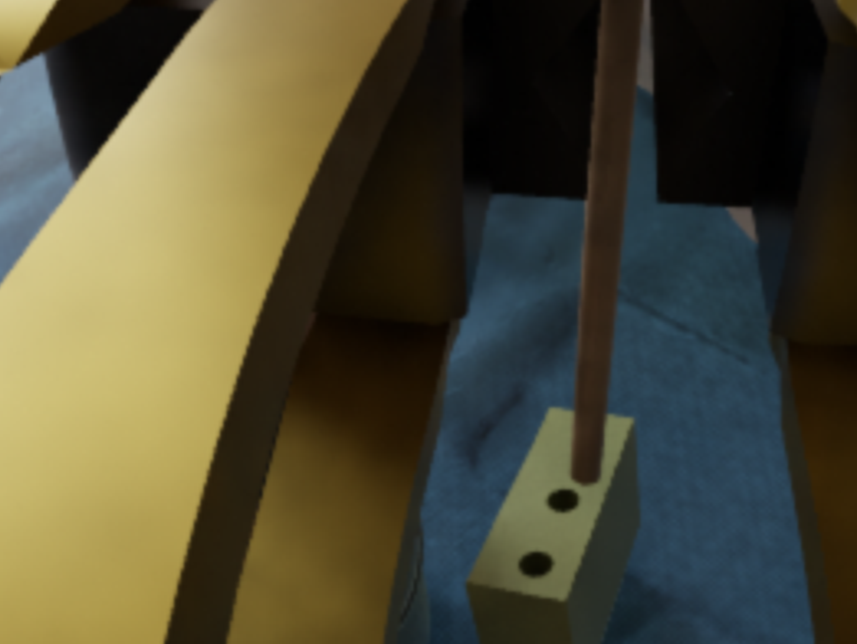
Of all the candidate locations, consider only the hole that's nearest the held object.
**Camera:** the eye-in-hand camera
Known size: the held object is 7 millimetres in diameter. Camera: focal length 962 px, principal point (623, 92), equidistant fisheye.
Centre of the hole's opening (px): (563, 500)
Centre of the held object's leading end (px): (585, 474)
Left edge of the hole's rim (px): (546, 502)
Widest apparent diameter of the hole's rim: 33 px
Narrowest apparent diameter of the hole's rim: 23 px
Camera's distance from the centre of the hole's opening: 22.4 cm
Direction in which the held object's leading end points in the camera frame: [-0.07, 0.84, 0.53]
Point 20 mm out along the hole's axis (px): (555, 436)
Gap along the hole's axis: 8.7 mm
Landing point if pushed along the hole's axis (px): (588, 501)
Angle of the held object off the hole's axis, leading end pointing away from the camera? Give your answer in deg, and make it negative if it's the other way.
12
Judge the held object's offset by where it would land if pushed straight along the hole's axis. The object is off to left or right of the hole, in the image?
Right
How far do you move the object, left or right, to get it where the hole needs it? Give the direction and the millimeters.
5.6 mm left
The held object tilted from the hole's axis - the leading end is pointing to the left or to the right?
Left
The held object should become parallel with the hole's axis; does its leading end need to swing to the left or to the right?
Right
